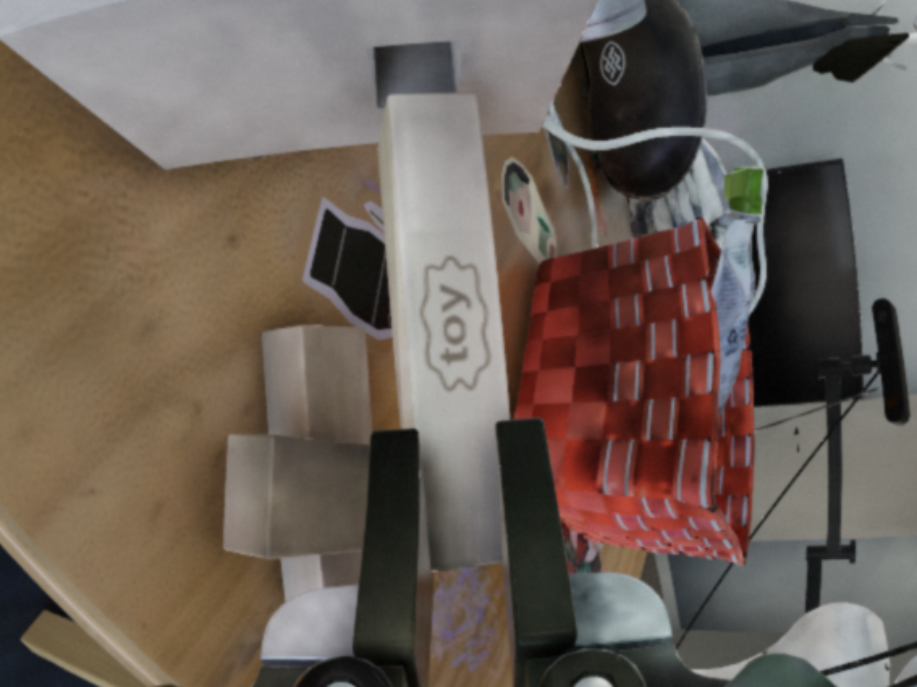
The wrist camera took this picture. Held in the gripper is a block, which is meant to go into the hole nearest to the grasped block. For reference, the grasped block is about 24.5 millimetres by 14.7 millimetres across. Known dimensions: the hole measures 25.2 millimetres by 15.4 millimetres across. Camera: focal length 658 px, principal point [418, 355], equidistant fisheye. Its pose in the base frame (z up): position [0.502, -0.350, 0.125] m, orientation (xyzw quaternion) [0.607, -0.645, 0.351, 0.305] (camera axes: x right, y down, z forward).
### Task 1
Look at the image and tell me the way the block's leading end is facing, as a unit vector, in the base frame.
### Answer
[1.00, 0.01, 0.00]

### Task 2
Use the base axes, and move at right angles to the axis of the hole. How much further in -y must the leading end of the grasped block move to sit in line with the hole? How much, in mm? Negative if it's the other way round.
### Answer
-2.9

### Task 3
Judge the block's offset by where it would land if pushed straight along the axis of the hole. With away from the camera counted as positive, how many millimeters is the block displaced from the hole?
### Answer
3.1 mm

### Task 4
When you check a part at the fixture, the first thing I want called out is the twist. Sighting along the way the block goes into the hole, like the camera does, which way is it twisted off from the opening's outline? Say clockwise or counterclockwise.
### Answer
clockwise

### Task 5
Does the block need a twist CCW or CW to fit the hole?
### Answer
It needs an 8° twist CCW.

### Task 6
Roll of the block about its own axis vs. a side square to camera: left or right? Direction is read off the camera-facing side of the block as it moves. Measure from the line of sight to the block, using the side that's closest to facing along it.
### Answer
right

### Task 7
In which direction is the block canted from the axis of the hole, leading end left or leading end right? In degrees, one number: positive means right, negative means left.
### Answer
0

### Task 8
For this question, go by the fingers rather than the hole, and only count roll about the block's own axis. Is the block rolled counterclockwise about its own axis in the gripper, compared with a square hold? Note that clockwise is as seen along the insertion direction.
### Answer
no

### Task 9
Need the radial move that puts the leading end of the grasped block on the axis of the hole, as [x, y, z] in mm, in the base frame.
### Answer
[0.0, 2.9, 1.2]

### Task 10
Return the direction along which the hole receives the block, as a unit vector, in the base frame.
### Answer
[1.00, 0.00, 0.00]

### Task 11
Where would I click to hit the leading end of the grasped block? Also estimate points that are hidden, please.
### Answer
[422, 120]

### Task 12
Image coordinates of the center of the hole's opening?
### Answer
[416, 77]

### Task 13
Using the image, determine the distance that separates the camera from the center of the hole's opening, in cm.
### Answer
11.9 cm

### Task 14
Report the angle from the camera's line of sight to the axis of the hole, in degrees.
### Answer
64°

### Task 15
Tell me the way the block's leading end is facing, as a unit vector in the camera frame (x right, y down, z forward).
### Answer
[-0.09, -1.00, 0.03]

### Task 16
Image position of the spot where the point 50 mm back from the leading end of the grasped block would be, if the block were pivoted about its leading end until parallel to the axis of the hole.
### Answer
[446, 405]

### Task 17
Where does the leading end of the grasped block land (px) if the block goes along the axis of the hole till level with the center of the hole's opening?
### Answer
[419, 84]
